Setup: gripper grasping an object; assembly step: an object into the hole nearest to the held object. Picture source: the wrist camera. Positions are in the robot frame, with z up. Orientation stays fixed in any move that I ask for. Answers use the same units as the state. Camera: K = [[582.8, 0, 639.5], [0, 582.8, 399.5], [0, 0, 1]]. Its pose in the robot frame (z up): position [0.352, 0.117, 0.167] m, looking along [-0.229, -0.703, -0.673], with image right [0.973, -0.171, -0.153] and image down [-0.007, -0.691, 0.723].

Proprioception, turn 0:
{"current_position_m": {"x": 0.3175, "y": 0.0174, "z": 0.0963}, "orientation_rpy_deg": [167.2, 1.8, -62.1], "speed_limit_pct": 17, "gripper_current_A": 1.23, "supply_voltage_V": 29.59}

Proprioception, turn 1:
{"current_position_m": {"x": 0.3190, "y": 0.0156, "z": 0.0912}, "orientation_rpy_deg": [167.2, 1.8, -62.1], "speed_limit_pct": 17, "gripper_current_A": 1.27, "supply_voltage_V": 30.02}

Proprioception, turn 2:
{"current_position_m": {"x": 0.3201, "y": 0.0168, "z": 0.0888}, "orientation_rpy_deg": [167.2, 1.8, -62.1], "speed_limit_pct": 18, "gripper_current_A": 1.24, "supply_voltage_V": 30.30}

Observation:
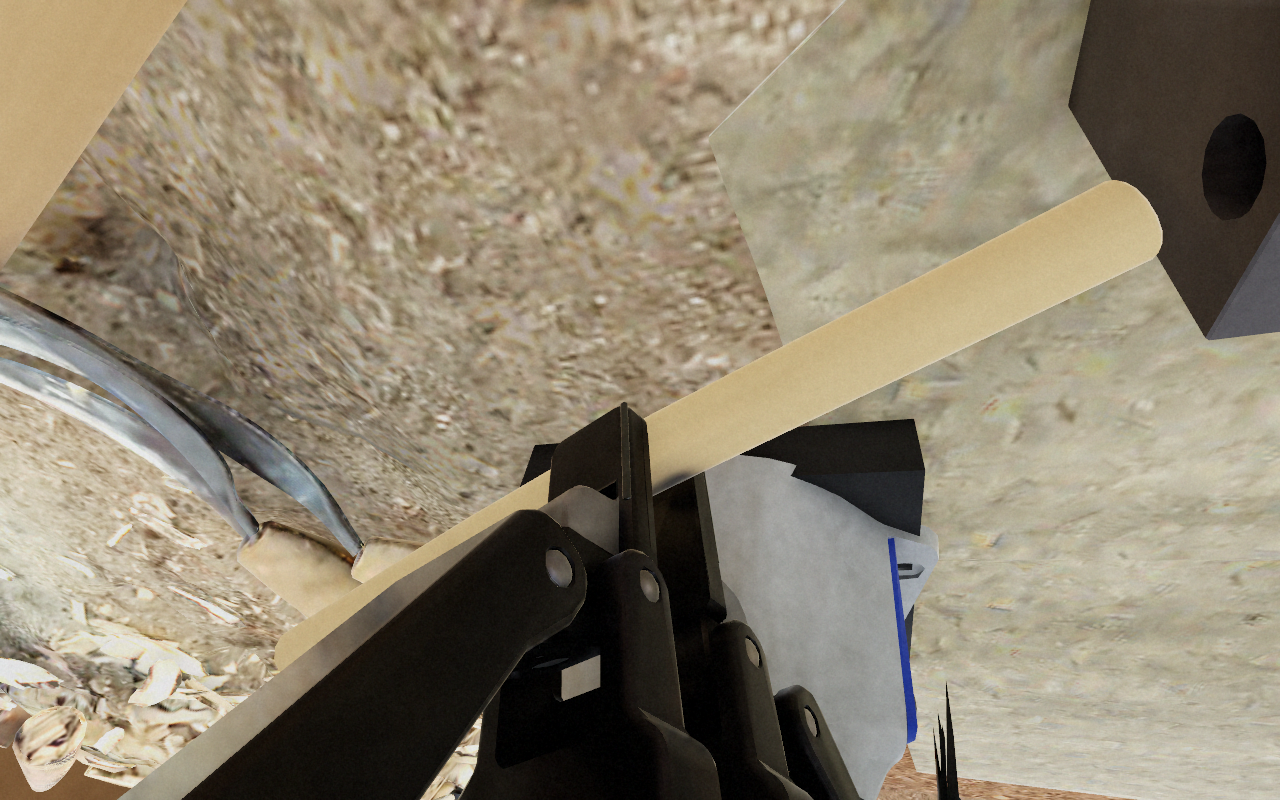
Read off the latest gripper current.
1.24 A

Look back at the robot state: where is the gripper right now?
{"x": 0.3201, "y": 0.0168, "z": 0.0888}
